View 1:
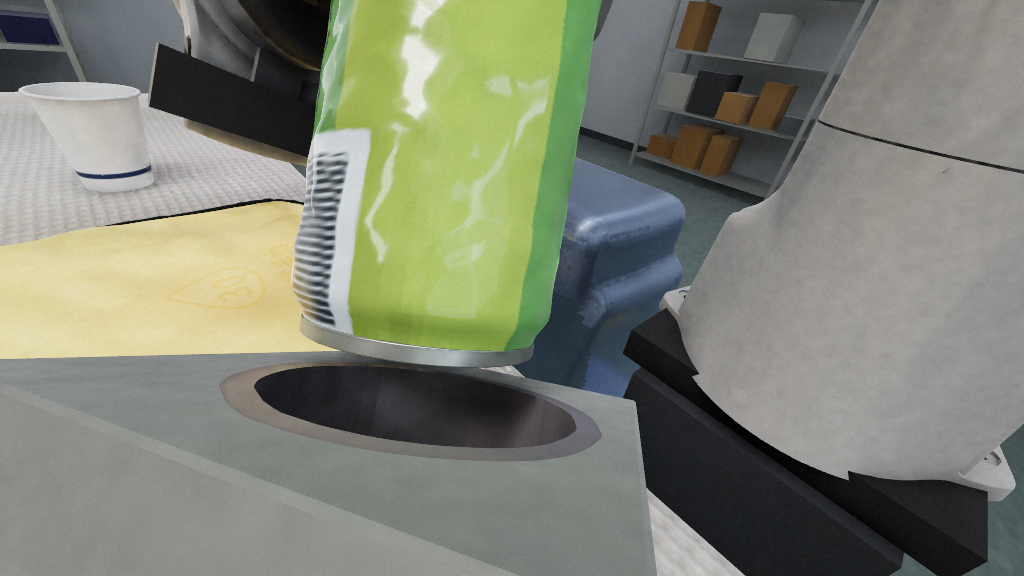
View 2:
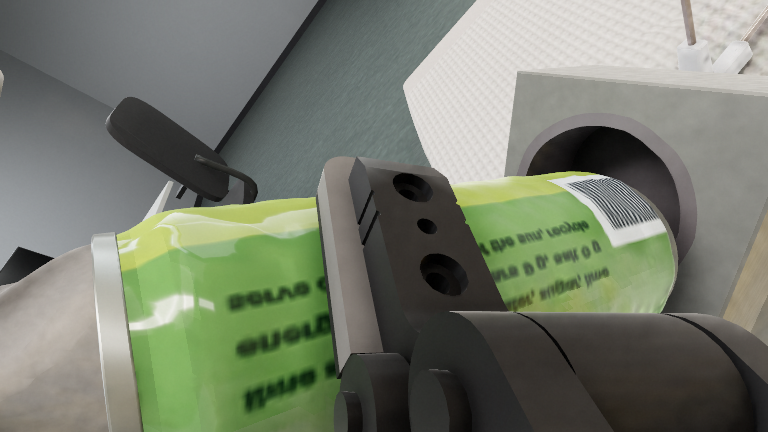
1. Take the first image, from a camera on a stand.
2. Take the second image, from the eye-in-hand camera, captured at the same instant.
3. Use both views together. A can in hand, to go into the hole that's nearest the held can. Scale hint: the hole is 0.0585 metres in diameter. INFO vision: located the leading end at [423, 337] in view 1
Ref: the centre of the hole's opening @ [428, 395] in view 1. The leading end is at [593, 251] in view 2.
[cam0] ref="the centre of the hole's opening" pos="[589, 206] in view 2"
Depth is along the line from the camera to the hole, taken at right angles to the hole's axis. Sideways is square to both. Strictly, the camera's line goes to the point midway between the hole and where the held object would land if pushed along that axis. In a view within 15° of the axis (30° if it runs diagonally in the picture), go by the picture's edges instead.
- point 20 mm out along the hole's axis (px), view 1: [447, 295]
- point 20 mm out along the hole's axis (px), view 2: [556, 218]
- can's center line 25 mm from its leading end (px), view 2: [549, 264]
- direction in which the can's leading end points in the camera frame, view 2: [0.83, -0.12, 0.54]
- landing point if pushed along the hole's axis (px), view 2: [608, 244]
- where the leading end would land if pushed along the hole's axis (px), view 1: [415, 379]

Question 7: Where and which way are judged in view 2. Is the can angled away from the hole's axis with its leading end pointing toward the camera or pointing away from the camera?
away

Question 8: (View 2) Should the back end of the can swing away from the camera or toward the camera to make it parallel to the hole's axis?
away

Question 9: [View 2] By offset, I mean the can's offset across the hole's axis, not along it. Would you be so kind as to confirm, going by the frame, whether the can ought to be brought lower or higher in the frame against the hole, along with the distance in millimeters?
Higher, 15 mm

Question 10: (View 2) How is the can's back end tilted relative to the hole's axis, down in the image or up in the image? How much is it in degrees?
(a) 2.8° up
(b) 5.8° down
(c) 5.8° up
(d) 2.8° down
c

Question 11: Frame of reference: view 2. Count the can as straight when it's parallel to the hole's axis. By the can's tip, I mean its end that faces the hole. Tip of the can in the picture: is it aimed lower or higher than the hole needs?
lower
